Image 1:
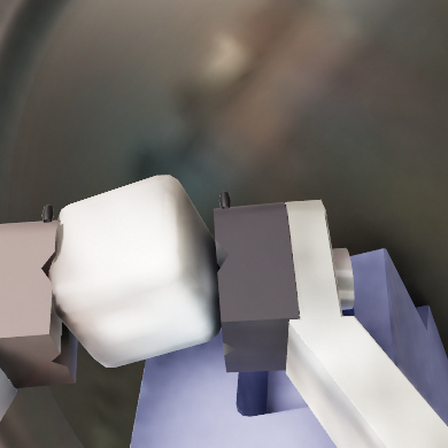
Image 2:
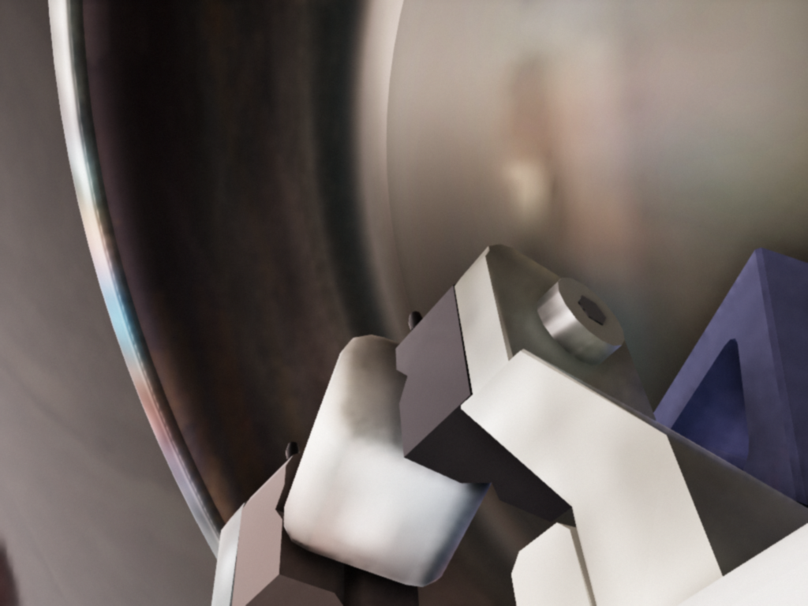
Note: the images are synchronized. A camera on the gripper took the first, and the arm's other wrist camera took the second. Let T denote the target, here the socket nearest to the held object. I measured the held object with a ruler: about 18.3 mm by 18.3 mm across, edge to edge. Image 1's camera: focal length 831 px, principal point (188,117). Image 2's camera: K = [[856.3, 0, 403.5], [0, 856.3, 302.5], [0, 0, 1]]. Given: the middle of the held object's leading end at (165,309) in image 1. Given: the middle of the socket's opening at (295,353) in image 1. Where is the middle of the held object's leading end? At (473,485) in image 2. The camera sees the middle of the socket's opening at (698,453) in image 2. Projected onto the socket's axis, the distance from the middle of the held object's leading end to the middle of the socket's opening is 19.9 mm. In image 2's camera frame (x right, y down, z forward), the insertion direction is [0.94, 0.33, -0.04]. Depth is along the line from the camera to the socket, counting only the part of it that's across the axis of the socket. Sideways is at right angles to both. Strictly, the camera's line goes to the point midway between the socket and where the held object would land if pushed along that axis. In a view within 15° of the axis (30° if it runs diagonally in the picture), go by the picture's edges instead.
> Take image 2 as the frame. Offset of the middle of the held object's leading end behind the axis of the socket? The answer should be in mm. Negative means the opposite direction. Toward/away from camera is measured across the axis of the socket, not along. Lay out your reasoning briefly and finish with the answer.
Image 2: leading end at (473,485), socket at (698,453)
Image 1: leading end at (165,309), socket at (295,353)
Let g be the gap along the axis, d the offset away from image 2's camera, and s the offset downward in image 2
s ≈ 10.9 mm
In image 2 it looks 20.4 mm out along the axis: 0.95 g + 0.32 d - 0.02 s = 20.4
In image 1 it looks 14.7 mm out along the axis: 0.66 g + 0.72 d - 0.22 s = 14.7
Solving: g = 19.8 mm, d = 5.6 mm
Final answer: +5.6
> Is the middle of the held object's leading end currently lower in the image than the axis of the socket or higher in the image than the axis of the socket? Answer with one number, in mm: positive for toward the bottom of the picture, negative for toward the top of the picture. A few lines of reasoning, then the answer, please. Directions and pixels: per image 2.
Leading end at (473,485), socket at (698,453)
Gap along the axis ≈ 19.9 mm
Pushed straight in, it lands at (651,548)
Its miss has a component of 105.6 px toward the bottom of the picture
Scale that way ≈ 9.71 px/mm
Offset = 105.6 / 9.71 = 10.9 mm
Final answer: +10.9
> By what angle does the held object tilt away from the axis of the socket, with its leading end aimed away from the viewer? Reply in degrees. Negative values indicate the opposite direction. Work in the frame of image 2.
+5
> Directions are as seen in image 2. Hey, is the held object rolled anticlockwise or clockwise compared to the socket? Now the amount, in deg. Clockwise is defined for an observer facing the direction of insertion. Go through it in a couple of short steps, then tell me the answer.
Across its leading end, its midline runs from (445,539) to (504,426)
Matched to the socket, that would run from (446,532) to (503,433)
So it's rolled about 7° anticlockwise
Final answer: 7° anticlockwise
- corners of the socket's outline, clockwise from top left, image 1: (242,315), (353,291), (358,398), (234,419)
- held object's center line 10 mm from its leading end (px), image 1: (135,266)
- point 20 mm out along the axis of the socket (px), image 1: (241,270)
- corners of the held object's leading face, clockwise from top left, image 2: (507,378), (500,482), (437,598), (452,488)
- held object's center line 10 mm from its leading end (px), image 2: (385,454)
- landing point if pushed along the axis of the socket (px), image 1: (225,388)
